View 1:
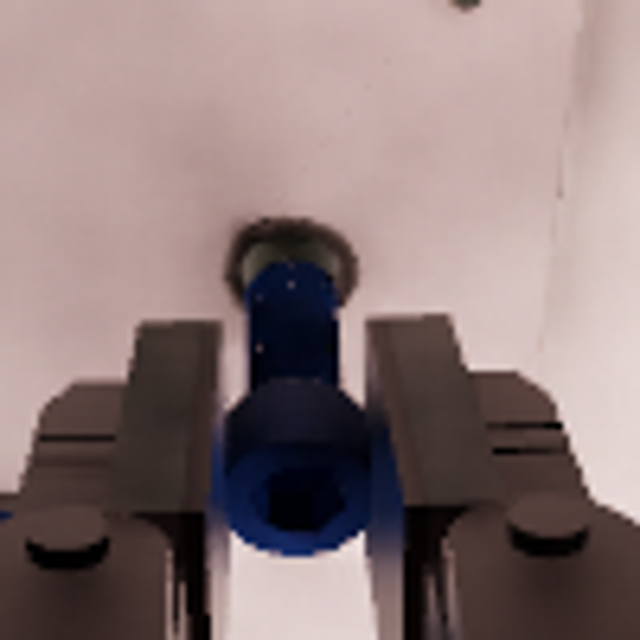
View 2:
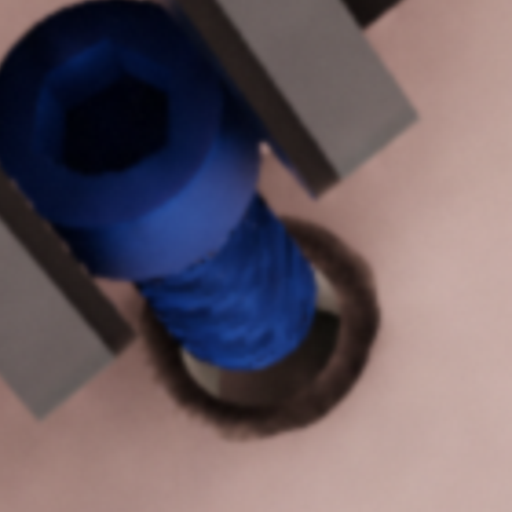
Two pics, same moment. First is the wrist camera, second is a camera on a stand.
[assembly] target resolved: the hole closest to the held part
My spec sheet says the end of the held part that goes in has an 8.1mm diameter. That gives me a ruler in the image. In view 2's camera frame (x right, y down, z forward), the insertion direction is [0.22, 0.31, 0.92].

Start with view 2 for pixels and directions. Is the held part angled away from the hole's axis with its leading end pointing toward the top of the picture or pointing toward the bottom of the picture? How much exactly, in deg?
1 degree down
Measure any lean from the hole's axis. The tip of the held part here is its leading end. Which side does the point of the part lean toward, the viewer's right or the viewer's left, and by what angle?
The viewer's right, 2°
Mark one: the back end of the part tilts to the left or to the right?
left
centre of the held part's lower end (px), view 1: (291,293)
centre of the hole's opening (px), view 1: (289,272)
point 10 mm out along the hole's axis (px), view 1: (293,342)
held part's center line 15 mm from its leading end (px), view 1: (294,397)
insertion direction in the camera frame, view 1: [-0.02, -0.55, 0.84]
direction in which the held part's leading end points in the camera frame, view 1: [-0.01, -0.51, 0.86]
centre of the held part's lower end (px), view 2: (242,300)
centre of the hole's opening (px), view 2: (259,326)
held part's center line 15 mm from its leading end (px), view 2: (168,201)
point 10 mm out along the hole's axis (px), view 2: (218,265)
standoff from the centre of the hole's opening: 3.5 mm
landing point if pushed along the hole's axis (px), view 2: (256,321)
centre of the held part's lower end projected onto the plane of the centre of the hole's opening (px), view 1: (289,269)
